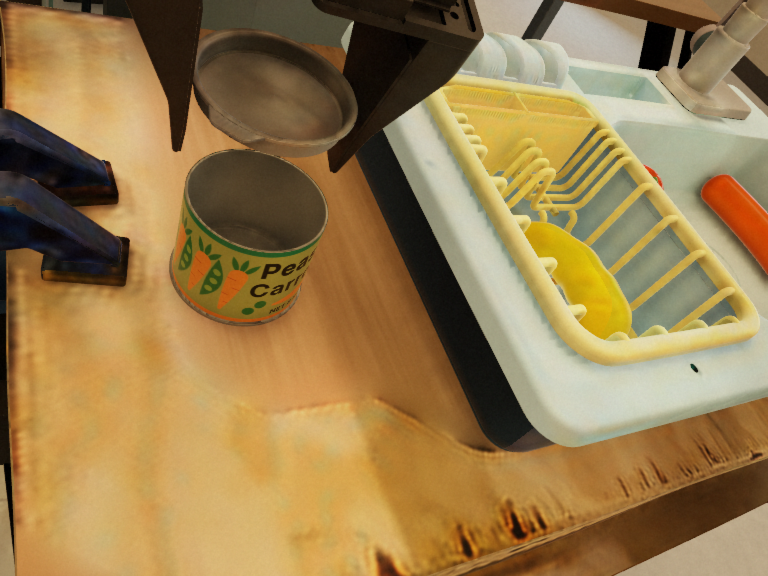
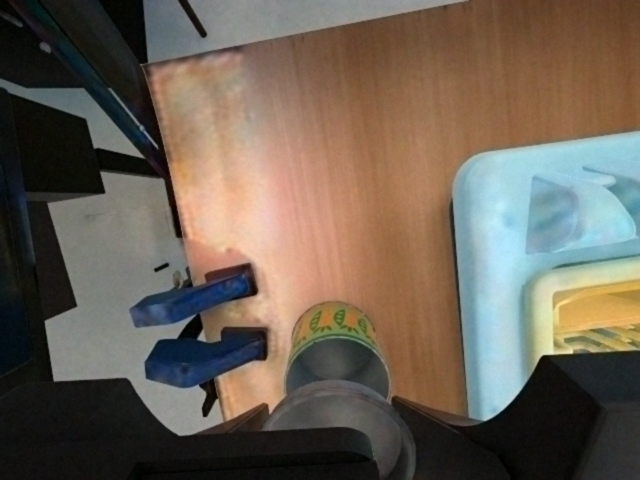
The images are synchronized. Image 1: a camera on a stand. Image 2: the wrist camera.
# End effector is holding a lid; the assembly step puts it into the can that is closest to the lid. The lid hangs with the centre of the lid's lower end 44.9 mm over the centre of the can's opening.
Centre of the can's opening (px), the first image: (259, 197)
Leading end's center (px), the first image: (271, 103)
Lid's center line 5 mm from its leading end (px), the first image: (274, 92)
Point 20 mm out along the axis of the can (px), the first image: (269, 163)
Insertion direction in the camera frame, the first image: [-0.36, 0.60, 0.72]
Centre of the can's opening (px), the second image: (337, 386)
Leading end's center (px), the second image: (333, 440)
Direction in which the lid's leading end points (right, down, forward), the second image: [-0.01, -0.19, 0.98]
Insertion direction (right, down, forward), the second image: [0.01, -0.14, 0.99]
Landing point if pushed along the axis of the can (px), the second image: (330, 375)
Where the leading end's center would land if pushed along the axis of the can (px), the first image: (249, 185)
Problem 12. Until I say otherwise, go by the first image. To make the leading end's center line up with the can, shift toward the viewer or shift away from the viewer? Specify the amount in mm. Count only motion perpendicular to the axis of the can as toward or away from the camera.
5.6 mm toward
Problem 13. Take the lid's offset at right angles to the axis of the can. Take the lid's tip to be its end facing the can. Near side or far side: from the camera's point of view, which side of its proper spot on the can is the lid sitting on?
Far side
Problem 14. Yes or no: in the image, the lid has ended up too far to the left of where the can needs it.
Yes
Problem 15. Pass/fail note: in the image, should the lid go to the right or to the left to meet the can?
To the right
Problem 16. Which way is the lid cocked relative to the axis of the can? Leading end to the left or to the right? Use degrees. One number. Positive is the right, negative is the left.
-1.7
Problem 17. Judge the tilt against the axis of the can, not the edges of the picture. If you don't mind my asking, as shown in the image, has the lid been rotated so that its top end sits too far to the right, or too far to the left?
Its top end sits 1.7° too far to the right.
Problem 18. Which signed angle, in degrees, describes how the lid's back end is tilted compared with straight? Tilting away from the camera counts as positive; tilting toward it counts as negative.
-2.4°
